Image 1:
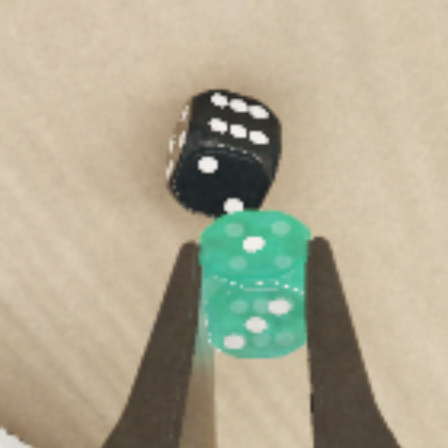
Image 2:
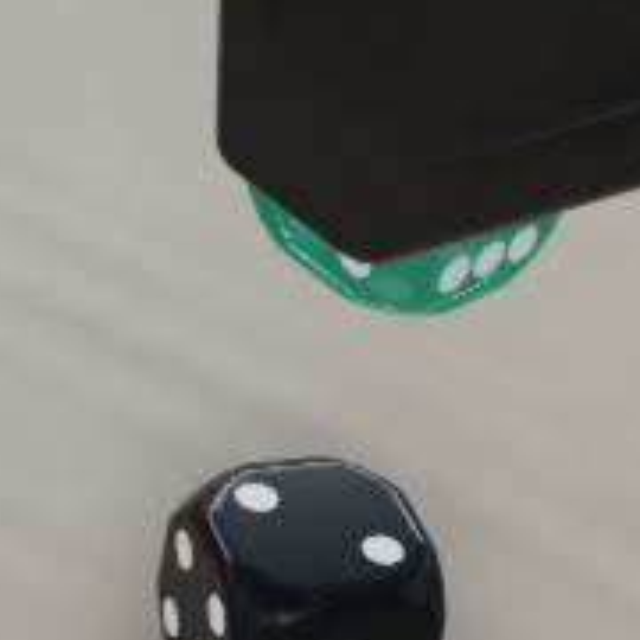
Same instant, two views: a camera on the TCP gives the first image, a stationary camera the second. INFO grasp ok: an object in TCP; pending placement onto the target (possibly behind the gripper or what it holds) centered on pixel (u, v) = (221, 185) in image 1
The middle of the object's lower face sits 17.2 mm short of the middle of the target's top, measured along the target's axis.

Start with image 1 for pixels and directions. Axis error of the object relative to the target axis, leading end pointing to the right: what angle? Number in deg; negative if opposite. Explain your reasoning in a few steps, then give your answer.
Leading end at (258,245)
10 mm back along its center line: (257,301)
If it were straight, that would be at (258,300)
The difference has a component of 1.0 px to the left
At about 8.09 px/mm, that's 1.0 / 8.09 = 0.1 mm
Its back end leans asin(0.1 / 10) = 1° that way, so its leading end points to the right
Answer: 1
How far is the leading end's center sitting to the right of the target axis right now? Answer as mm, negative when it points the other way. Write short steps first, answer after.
Leading end at (258,245), target at (221,185)
Gap along the axis ≈ 17.2 mm
Pushed straight on, it lands at (259,162)
Its miss has a component of 38.0 px to the right
Scale that way ≈ 7.14 px/mm
Offset = 38.0 / 7.14 = 5.3 mm
Answer: 5.3
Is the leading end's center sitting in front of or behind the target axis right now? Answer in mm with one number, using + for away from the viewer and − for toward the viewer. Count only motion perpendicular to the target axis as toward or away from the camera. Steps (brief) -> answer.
Image 1: leading end at (258,245), target at (221,185)
Image 2: leading end at (390,246), target at (320,523)
Let g be the gap along the axis, d the offset away from image 1's camera, and s the offset to the right in image 1
s ≈ 5.3 mm
In image 1 it looks 7.5 mm out along the axis: 0.64 g + 0.77 d - 0.02 s = 7.5
In image 2 it looks 17.6 mm out along the axis: 0.75 g - 0.44 d + 0.48 s = 17.6
Solving: g = 17.4 mm, d = -4.6 mm
Answer: -4.6
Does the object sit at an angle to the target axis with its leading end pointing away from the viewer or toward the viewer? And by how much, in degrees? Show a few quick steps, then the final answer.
If it were straight, the object would be seen about 43° from end-on
It's seen about 43° from end-on
Its back end leans 43 - 43 = 0°
Answer: 0°
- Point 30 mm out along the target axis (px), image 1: (213,340)
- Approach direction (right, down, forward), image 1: [0.04, -0.59, 0.80]
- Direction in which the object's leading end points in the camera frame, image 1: [0.06, -0.60, 0.79]
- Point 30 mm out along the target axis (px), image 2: (412,135)
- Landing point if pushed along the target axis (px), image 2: (340,456)
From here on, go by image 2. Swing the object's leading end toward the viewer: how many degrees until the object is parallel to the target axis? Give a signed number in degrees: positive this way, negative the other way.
1
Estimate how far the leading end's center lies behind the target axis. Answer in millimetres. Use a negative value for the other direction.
7.0
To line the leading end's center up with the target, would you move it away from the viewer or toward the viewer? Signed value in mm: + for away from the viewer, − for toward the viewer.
-7.0
